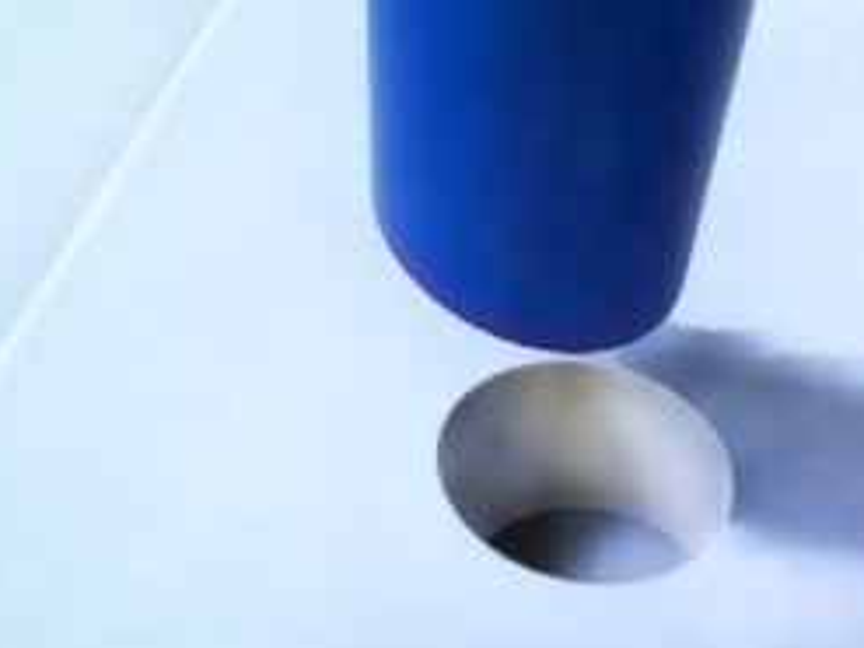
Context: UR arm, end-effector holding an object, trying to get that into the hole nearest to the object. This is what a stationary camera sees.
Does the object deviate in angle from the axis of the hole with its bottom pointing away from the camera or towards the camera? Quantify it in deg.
Away, 9°
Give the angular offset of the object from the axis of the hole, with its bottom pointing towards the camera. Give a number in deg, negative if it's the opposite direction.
-9
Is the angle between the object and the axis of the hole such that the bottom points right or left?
Left
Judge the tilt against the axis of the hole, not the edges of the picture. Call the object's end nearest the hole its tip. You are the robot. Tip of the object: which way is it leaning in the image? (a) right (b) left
b
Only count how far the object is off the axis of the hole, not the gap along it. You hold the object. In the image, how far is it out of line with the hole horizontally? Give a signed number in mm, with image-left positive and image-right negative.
+2.3 mm
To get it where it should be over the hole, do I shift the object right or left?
right
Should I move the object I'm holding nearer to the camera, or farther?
I should move it nearer.
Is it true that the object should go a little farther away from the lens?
No
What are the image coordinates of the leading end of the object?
[535, 228]
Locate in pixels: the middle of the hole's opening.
[589, 468]
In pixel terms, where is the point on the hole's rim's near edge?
[595, 582]
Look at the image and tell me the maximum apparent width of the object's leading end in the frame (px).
334 px
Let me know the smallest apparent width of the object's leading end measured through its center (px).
235 px
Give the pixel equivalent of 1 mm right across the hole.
17.4
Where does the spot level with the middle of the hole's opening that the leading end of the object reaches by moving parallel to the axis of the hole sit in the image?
[546, 398]
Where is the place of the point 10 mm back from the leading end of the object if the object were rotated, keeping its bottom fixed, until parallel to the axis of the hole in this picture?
[523, 54]
